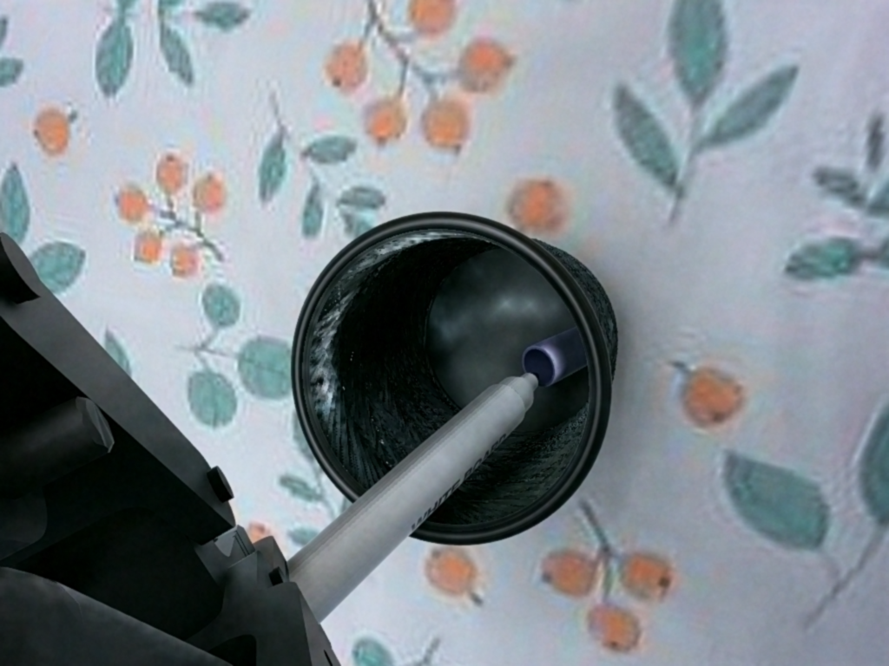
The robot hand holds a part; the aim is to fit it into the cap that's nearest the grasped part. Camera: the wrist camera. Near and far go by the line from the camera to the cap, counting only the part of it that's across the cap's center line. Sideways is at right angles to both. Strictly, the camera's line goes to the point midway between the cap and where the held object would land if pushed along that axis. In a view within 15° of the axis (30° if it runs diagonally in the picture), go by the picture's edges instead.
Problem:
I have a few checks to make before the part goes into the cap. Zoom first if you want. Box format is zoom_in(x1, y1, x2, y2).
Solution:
zoom_in(450, 320, 560, 430)
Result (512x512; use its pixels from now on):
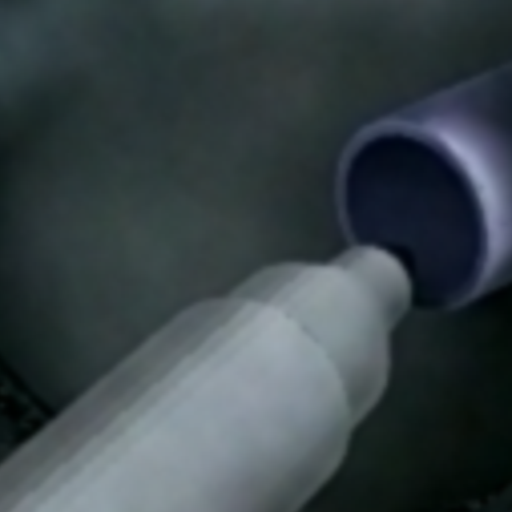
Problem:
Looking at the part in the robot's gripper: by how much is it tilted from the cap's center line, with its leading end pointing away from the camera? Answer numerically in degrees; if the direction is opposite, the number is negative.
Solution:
13
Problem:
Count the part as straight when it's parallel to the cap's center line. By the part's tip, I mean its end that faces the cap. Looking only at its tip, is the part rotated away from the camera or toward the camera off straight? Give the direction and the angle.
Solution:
Away from the camera, 13°
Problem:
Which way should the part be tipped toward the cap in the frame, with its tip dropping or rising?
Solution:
dropping
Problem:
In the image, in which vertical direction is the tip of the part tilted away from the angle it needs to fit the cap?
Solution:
Up
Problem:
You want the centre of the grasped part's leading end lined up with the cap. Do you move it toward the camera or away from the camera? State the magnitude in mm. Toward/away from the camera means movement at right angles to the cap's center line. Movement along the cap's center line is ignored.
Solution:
0.6 mm away
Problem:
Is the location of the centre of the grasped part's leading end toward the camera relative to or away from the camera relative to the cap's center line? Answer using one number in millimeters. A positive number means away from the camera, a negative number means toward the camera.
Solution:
-0.6
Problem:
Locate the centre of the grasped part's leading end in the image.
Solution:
[404, 254]
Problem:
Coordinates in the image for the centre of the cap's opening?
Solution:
[411, 216]
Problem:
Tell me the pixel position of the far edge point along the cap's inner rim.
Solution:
[357, 243]
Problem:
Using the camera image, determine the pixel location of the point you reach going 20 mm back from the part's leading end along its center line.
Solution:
[289, 361]
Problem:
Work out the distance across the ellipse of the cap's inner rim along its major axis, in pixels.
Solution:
174
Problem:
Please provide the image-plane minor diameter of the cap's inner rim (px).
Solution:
122
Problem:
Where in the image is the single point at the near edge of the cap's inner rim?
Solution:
[467, 188]
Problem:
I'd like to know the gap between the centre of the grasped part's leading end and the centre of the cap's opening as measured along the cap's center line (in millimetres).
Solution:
3.0
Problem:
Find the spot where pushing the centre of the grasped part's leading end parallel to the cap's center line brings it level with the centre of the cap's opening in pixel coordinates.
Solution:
[429, 242]
